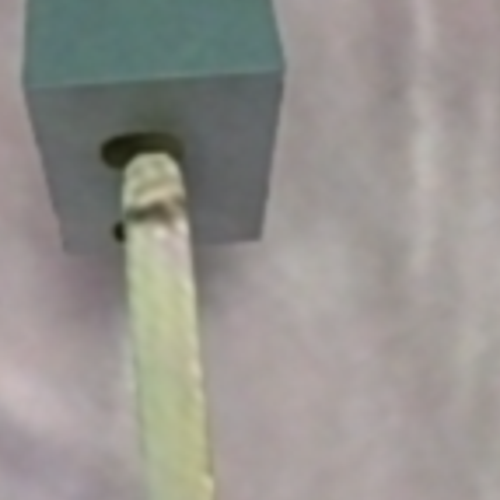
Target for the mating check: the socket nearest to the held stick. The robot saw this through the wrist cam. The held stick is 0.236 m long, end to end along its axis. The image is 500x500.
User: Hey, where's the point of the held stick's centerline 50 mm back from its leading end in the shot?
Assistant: (168, 369)
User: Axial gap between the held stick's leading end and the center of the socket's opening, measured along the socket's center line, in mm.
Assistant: 2.6 mm
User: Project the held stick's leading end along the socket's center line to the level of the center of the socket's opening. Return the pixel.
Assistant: (150, 150)
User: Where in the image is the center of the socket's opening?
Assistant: (140, 151)
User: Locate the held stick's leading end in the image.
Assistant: (151, 159)
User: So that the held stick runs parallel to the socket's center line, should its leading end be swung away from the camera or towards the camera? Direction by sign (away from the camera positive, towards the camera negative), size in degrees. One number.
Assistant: 10.9
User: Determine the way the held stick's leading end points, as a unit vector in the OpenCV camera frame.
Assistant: [-0.10, -0.92, 0.38]
